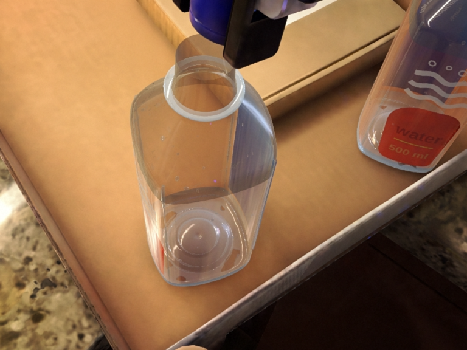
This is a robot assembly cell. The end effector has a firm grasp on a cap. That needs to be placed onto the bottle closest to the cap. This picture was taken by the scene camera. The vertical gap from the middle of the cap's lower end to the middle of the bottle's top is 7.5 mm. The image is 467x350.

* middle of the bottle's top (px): (205, 55)
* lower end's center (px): (227, 24)
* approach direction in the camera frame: [-0.07, 0.50, 0.86]
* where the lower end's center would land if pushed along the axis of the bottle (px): (226, 38)
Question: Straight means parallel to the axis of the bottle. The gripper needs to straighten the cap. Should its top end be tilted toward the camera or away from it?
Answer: toward
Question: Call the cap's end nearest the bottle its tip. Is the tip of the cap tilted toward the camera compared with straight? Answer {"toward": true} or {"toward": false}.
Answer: {"toward": true}
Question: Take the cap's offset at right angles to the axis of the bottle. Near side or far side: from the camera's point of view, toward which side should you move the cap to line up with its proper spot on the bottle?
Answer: Near side
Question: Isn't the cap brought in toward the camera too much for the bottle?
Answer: No
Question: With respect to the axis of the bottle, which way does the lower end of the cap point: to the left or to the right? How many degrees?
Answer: left, 8 degrees
